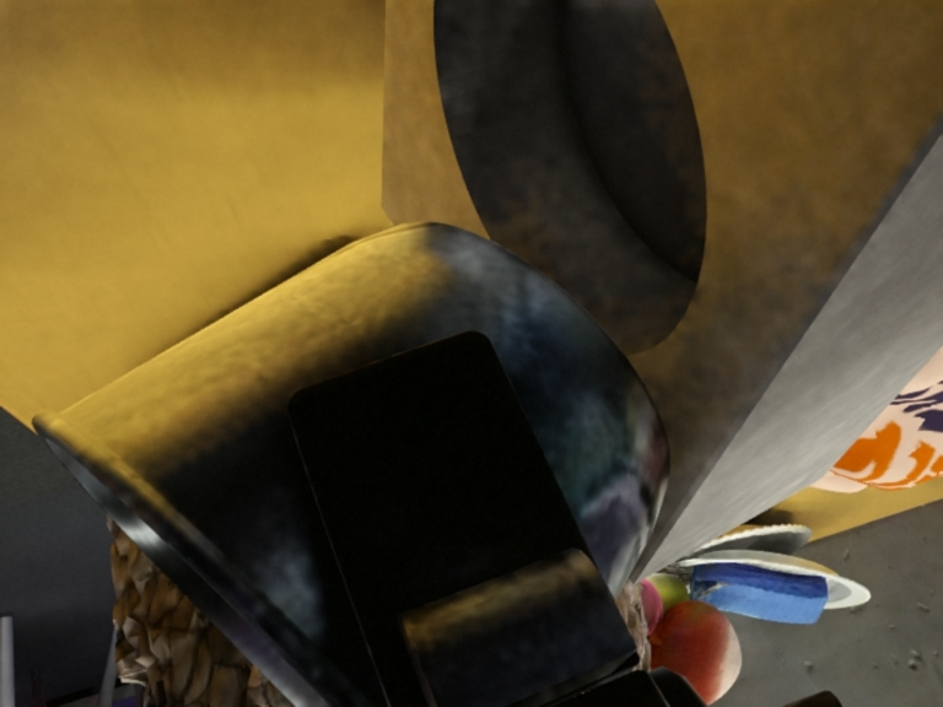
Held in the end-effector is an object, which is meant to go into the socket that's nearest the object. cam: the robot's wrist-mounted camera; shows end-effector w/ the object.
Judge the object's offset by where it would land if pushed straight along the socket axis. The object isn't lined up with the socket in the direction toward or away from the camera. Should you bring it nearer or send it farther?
Nearer
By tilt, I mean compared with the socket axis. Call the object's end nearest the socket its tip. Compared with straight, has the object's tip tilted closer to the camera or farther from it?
Farther from the camera.
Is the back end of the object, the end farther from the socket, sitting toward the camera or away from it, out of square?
Toward the camera
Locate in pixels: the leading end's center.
(519, 366)
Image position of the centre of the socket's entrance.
(547, 135)
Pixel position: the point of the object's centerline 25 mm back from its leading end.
(409, 480)
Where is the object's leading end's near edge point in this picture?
(622, 339)
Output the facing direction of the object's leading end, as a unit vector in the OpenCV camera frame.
[0.65, -0.65, 0.39]
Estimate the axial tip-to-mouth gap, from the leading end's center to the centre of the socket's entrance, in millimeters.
13
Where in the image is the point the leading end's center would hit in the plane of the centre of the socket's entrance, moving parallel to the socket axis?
(590, 335)
